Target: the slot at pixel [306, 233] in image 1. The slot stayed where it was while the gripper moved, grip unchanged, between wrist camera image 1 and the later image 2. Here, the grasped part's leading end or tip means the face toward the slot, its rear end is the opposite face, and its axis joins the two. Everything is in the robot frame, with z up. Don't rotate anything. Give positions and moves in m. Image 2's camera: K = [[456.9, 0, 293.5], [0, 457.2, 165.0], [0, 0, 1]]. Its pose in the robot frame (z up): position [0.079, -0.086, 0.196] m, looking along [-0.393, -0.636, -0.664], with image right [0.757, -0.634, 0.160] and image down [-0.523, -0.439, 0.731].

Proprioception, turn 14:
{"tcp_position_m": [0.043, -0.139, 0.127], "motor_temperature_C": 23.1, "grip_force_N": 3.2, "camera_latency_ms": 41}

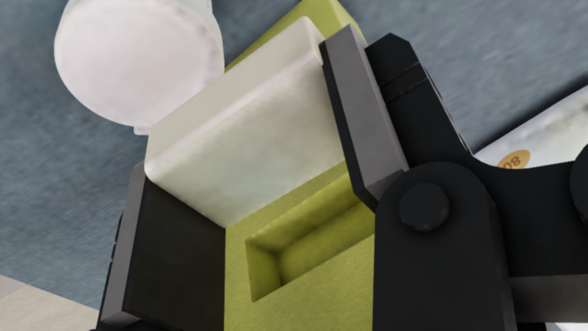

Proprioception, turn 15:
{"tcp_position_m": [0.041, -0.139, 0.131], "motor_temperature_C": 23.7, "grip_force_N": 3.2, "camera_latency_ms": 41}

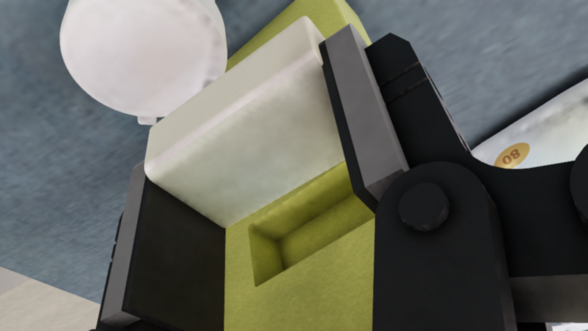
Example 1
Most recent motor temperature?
23.7 C
